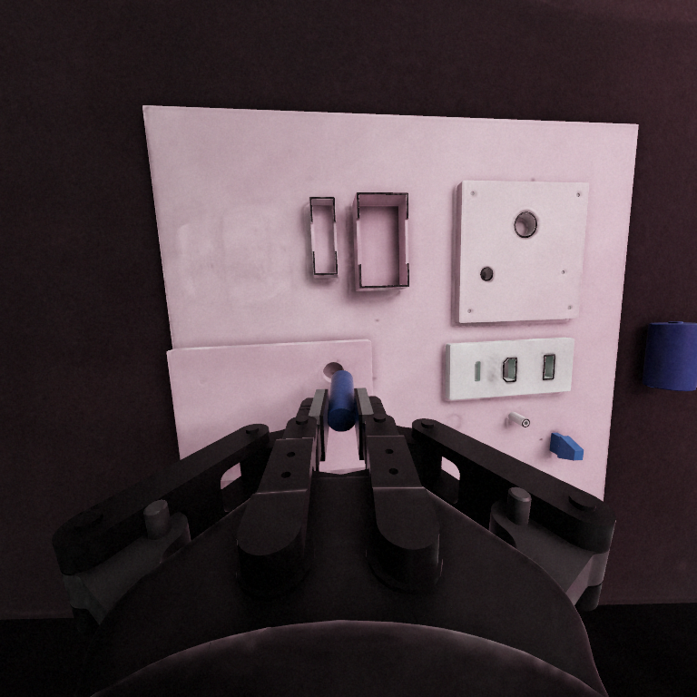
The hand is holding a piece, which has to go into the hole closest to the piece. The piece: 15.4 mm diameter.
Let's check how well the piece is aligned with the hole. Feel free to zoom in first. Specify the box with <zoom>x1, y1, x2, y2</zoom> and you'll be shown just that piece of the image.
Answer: <zoom>280, 310, 380, 410</zoom>
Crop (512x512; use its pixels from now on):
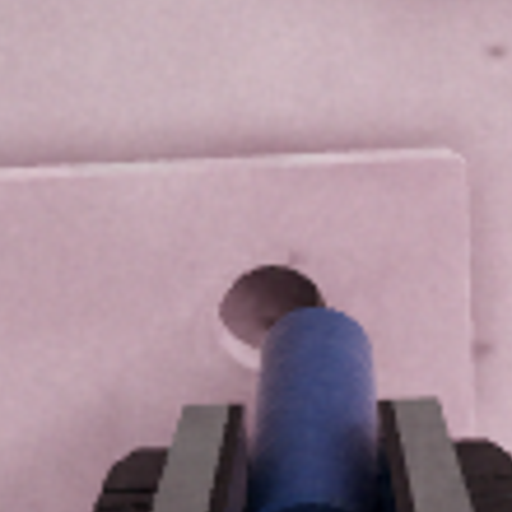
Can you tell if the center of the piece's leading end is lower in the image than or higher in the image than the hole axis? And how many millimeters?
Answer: 0.4 mm lower
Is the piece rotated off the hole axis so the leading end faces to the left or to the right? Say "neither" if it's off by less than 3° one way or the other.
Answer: Right
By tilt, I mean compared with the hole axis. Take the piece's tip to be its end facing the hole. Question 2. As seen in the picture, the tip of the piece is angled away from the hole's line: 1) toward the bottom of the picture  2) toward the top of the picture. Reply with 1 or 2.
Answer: 2
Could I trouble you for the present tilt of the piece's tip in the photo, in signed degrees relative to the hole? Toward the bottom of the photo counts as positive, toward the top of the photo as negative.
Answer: -11°
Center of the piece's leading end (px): (317, 357)
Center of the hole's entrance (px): (272, 319)
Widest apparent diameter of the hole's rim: 108 px
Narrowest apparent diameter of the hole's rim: 104 px
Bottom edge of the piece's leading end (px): (317, 408)
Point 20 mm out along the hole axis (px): (280, 350)
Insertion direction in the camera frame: [-0.11, -0.13, 0.99]
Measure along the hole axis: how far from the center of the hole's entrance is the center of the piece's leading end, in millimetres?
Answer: Can't tell exactly from nearly end-on: about 10 to 32 mm. A look from the side would help.
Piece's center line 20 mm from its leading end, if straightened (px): (331, 397)
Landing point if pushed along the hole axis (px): (304, 320)
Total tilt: 12°
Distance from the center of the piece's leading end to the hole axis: 4.7 mm
